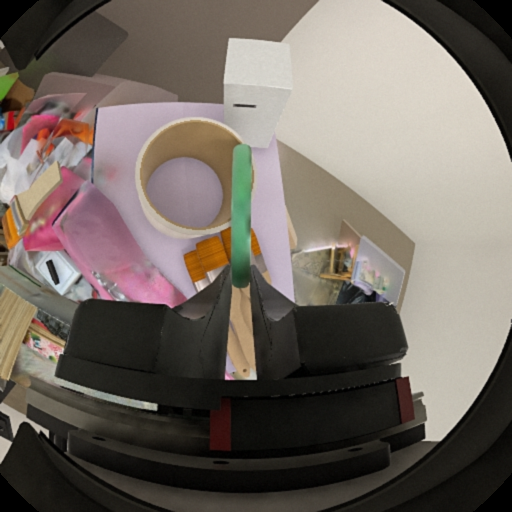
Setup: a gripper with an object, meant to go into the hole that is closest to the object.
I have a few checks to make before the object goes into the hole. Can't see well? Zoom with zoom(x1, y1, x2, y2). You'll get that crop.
zoom(170, 80, 310, 220)
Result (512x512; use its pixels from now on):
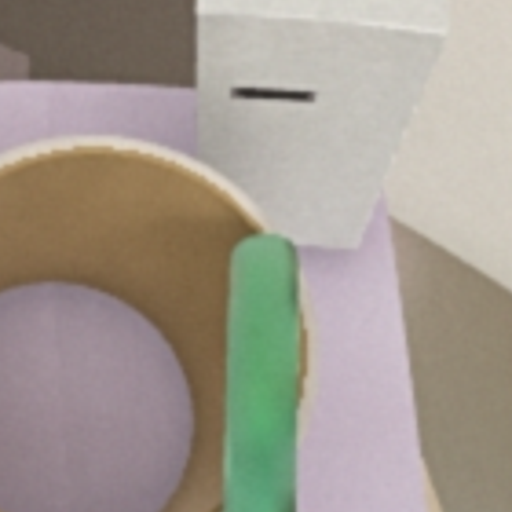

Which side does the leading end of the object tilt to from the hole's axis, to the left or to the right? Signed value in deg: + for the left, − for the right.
0

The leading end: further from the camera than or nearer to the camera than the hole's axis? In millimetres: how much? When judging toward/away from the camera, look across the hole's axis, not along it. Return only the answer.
0.1 mm nearer

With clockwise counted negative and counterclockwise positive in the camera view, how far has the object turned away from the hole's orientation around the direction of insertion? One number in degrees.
+14°

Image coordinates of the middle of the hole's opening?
[273, 94]

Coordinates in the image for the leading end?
[265, 236]

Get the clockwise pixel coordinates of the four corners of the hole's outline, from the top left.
[238, 88], [309, 92], [307, 101], [238, 97]

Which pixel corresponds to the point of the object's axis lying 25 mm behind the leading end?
[262, 357]

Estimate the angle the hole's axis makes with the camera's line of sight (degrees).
55

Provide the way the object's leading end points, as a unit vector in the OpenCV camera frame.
[0.01, -1.00, -0.06]

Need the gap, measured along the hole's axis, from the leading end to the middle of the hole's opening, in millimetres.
34.3

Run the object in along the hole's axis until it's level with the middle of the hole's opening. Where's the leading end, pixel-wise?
[271, 94]

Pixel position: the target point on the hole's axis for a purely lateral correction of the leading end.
[267, 236]
